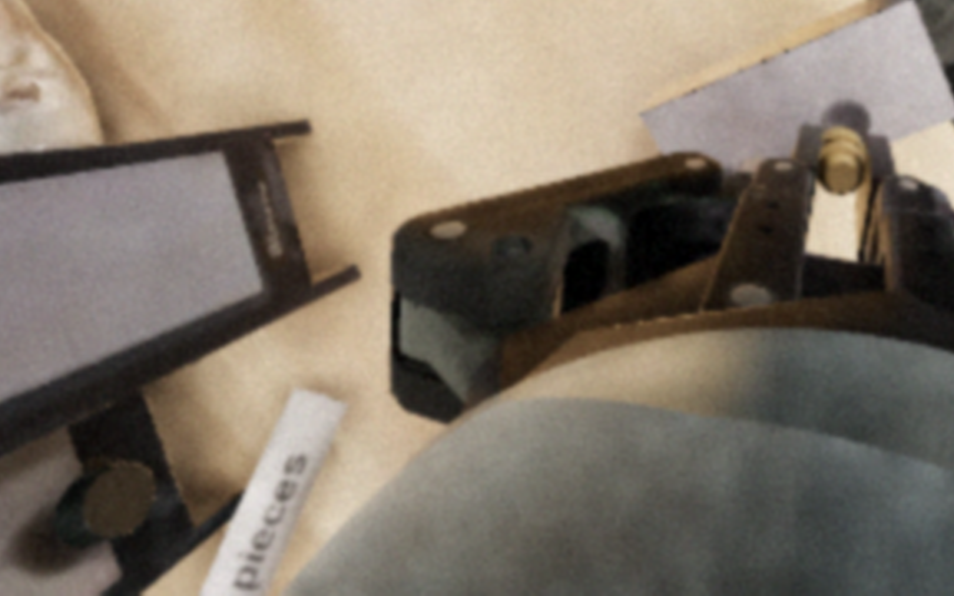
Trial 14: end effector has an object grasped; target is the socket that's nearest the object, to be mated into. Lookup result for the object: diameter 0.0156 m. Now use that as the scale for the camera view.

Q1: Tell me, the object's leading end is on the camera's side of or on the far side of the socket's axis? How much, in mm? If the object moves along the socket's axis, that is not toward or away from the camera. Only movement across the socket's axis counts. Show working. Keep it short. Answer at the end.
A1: Leading end at (838, 152), socket at (845, 122)
Gap along the axis ≈ 20.4 mm
Pushed straight in, it lands at (838, 124)
Its miss has a component of 1.1 px away from the camera
Scale that way ≈ 2.82 px/mm
Offset = 1.1 / 2.82 = 0.4 mm
=> 0.4 mm to the far side

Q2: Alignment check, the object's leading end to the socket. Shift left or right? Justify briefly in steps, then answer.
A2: Leading end at (838, 152), socket at (845, 122)
Gap along the axis ≈ 20.4 mm
Pushed straight in, it lands at (838, 124)
Its miss has a component of 7.7 px left
Scale that way ≈ 3.08 px/mm
Offset = 7.7 / 3.08 = 2.5 mm
=> right

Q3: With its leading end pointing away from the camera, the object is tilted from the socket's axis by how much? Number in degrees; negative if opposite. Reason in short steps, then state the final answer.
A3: Leading end at (838, 152)
20 mm back along its center line: (840, 172)
If it were straight, that would be at (838, 187)
The difference has a component of 14.1 px towards the camera
At about 3.39 px/mm, that's 14.1 / 3.39 = 4.2 mm
Its tail end leans asin(4.2 / 20) = 12° that way, so its leading end points away from the camera
=> 12

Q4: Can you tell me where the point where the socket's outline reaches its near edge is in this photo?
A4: (845, 99)

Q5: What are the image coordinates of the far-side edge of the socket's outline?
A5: (846, 145)

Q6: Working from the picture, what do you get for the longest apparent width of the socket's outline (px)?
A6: 49

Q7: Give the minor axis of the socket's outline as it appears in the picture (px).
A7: 46

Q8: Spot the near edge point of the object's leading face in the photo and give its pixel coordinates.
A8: (837, 126)
